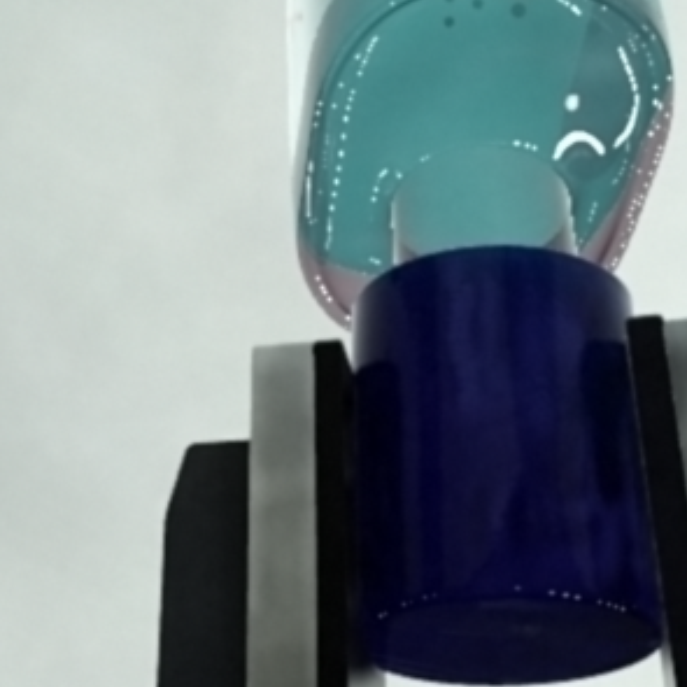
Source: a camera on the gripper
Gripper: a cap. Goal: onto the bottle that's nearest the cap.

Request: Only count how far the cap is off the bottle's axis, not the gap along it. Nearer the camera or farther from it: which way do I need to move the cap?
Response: Farther from it.
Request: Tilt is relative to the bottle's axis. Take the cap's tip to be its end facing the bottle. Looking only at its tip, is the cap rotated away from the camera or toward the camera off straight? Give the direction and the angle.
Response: Toward the camera, 11°
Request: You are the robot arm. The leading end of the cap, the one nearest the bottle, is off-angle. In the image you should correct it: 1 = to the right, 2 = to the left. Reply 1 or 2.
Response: 2
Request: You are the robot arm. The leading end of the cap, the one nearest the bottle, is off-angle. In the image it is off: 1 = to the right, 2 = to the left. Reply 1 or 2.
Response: 1
